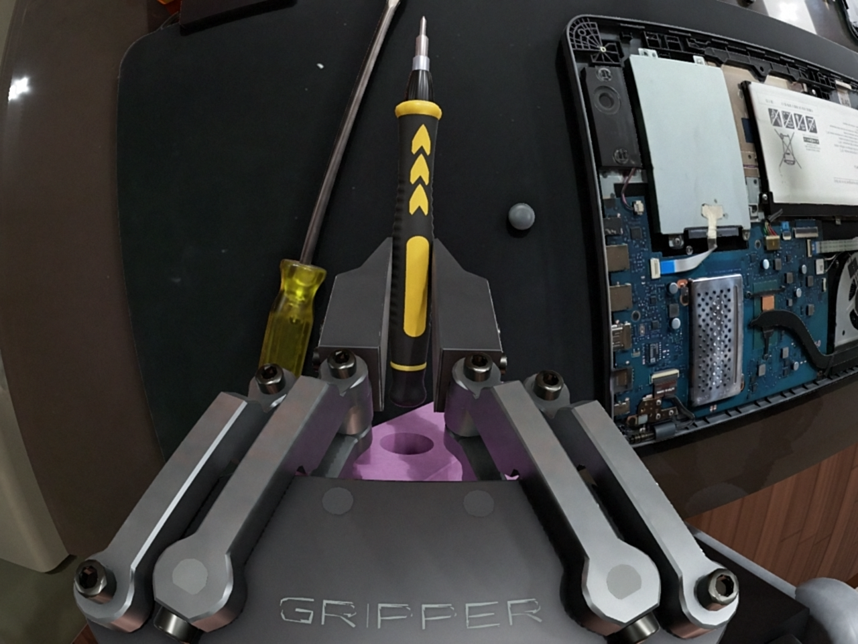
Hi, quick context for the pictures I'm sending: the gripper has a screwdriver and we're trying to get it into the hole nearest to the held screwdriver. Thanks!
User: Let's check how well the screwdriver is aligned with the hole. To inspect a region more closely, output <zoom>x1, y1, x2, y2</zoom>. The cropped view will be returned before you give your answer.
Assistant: <zoom>240, 210, 510, 480</zoom>
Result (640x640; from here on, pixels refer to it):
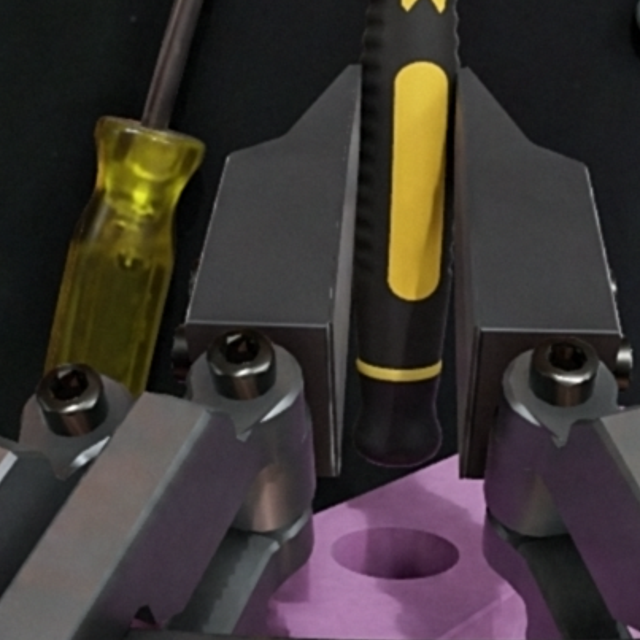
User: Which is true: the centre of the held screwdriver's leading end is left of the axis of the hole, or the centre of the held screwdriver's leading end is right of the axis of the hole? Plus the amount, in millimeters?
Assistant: 0 mm
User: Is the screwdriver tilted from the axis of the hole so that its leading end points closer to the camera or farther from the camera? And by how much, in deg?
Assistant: 5° farther
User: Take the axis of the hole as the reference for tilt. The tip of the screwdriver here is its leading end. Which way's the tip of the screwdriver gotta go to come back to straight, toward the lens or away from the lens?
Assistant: Toward
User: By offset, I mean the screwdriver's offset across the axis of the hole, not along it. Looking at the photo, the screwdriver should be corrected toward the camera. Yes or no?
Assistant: Yes
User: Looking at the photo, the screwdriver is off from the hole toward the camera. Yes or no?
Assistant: No
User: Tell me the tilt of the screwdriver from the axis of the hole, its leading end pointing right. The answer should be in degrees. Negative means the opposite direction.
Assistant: 1
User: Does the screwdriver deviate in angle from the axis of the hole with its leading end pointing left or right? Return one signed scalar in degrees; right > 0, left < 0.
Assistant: 1
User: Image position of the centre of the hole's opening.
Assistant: [394, 551]
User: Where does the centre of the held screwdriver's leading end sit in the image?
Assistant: [396, 455]
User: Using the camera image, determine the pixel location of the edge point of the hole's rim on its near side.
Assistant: [393, 579]
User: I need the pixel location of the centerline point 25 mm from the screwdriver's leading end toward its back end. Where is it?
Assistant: [401, 288]
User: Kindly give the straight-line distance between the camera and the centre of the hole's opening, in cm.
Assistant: 14.4 cm
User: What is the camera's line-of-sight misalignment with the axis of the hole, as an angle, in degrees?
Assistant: 66
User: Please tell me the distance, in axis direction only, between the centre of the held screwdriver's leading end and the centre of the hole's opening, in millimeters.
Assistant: 11
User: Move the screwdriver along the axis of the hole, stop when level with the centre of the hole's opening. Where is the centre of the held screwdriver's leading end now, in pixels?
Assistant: [393, 525]
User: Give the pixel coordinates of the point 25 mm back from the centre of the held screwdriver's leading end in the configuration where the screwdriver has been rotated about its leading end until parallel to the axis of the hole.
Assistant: [403, 285]
